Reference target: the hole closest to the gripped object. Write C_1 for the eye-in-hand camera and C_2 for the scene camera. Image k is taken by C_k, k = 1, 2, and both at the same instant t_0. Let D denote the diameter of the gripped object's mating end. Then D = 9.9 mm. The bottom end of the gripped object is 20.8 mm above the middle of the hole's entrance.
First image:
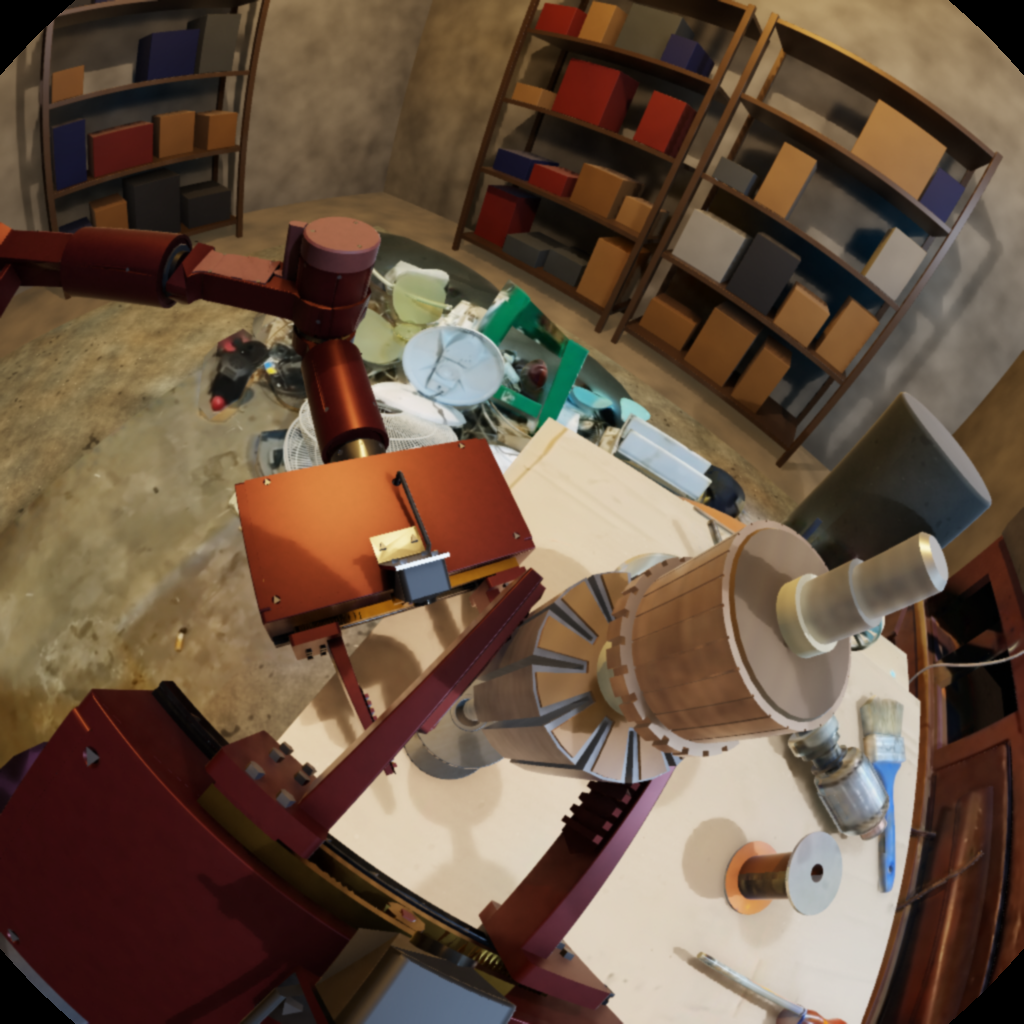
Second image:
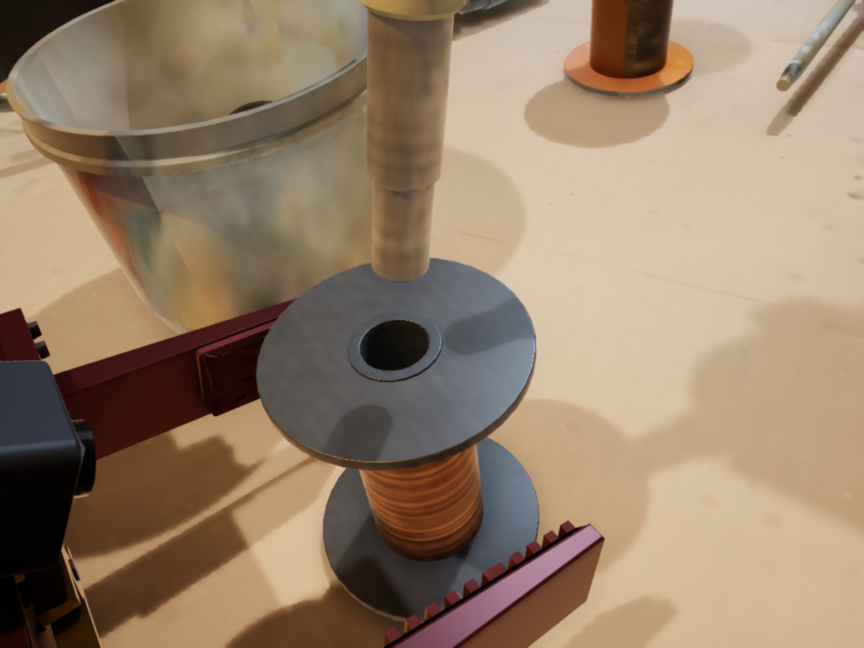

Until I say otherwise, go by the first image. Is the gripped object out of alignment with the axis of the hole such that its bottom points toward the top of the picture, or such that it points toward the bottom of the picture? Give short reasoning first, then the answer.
Bottom at [473, 709]
50 mm back along its center line: [514, 702]
If it were straight, that would be at [505, 675]
The difference has a component of 24.7 px toward the bottom of the picture
At about 2.74 px/mm, that's 24.7 / 2.74 = 9.0 mm
Its top leans asin(9.0 / 50) = 10° that way, so its bottom points toward the top of the picture
Final answer: Up
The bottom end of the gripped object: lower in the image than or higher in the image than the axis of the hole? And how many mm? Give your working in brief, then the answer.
Bottom at [473, 709], hole at [469, 712]
Gap along the axis ≈ 20.8 mm
Pushed straight in, it lands at [464, 719]
Its miss has a component of 7.7 px toward the bottom of the picture
Scale that way ≈ 1.97 px/mm
Offset = 7.7 / 1.97 = 3.9 mm
Final answer: Lower, 3.9 mm
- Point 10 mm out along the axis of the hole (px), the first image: [474, 707]
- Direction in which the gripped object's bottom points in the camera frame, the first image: [-0.35, 0.44, 0.83]
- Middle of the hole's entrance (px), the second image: [394, 344]
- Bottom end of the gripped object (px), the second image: [399, 269]
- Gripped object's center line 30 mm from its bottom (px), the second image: [406, 104]
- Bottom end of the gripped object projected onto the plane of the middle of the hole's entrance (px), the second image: [415, 350]
